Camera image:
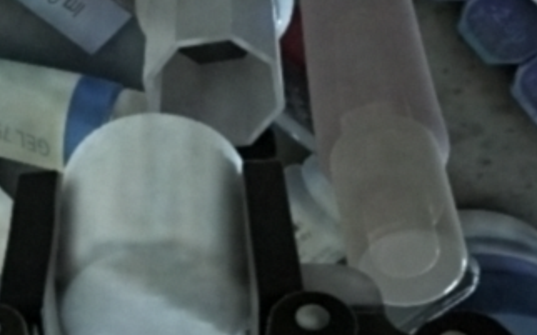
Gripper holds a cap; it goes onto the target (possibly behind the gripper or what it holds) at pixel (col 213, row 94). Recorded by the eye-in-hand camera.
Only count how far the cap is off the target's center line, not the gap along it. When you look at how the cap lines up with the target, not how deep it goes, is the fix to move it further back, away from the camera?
No
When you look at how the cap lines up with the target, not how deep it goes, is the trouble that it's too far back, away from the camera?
Yes
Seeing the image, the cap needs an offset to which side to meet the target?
The right
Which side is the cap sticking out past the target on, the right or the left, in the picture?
left
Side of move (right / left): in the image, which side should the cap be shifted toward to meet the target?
Right
